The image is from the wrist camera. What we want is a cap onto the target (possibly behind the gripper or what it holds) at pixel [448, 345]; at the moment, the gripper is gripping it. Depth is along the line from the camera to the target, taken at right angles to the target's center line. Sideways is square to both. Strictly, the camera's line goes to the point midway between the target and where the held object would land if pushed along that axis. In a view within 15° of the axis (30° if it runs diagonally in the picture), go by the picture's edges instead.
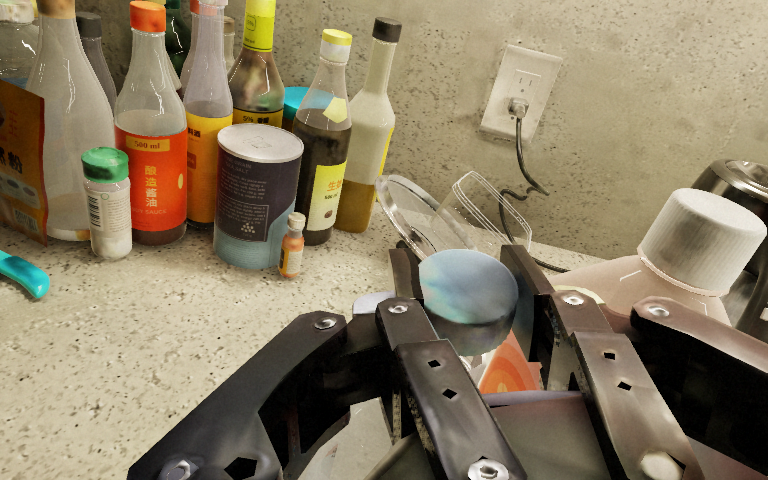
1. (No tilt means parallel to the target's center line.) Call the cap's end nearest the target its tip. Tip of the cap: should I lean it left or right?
Left.

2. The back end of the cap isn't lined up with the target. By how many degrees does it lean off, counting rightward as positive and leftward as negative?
-8°

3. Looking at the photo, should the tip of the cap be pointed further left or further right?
It should be pointed further left.

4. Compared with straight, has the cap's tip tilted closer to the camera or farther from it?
Farther from the camera.
